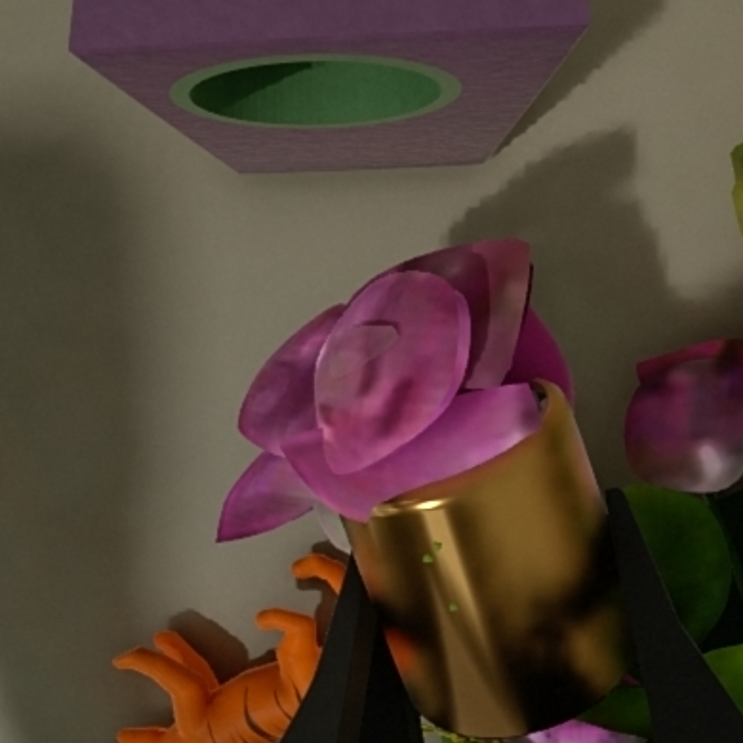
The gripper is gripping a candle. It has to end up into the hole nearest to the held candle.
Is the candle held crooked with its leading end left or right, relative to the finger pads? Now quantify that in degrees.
0.8° left

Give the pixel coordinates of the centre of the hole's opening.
[315, 98]

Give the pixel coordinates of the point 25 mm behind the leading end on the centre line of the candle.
[479, 529]

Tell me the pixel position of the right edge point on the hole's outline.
[441, 93]

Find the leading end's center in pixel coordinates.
[442, 427]

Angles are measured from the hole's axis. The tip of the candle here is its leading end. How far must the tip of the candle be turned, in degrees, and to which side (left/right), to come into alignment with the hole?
17.4 degrees, right

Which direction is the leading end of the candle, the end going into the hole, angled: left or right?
left

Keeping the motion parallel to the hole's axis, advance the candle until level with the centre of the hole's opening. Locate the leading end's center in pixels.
[429, 88]

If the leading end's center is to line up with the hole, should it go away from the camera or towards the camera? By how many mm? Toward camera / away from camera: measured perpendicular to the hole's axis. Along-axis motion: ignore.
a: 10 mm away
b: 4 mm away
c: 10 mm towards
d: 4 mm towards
b

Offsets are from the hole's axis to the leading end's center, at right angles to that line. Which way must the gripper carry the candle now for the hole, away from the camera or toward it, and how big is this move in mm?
Away from the camera, 4 mm.

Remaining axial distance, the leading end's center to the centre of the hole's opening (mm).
65 mm

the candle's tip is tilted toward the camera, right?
yes

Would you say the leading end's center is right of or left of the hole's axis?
right
